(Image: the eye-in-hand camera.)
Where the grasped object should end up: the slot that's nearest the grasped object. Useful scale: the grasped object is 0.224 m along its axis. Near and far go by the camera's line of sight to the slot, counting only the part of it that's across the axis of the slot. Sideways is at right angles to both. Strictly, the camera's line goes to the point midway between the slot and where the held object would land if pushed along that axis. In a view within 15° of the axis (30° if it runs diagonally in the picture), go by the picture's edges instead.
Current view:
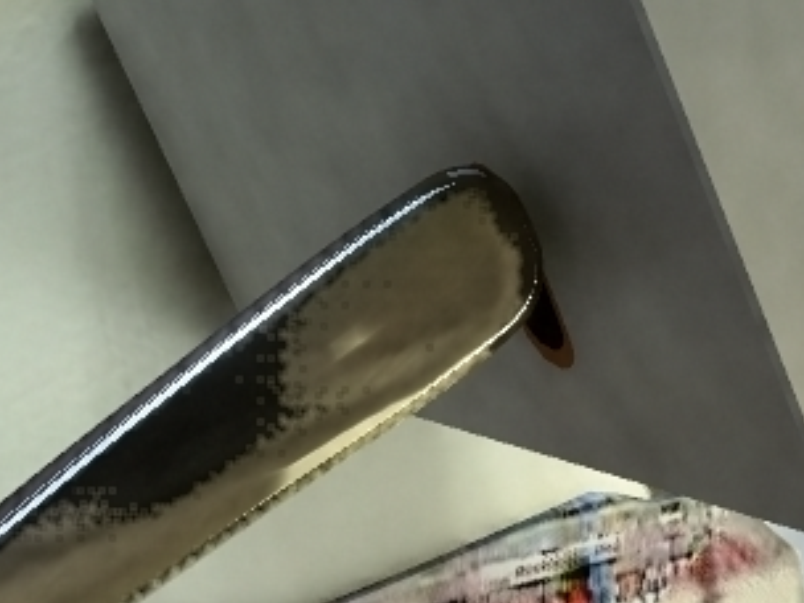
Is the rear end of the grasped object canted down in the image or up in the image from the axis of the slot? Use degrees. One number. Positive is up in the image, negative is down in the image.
0
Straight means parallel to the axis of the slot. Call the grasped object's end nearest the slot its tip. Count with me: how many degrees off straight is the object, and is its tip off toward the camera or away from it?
5 degrees, toward the camera.
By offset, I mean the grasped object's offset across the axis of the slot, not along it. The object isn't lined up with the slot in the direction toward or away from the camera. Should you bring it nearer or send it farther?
Farther
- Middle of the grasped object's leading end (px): (526, 216)
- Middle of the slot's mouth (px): (517, 267)
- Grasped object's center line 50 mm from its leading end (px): (107, 525)
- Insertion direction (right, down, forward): [0.72, -0.41, 0.56]
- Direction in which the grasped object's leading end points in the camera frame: [0.75, -0.45, 0.49]
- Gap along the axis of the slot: 1.1 mm
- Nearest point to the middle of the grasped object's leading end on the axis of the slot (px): (511, 272)
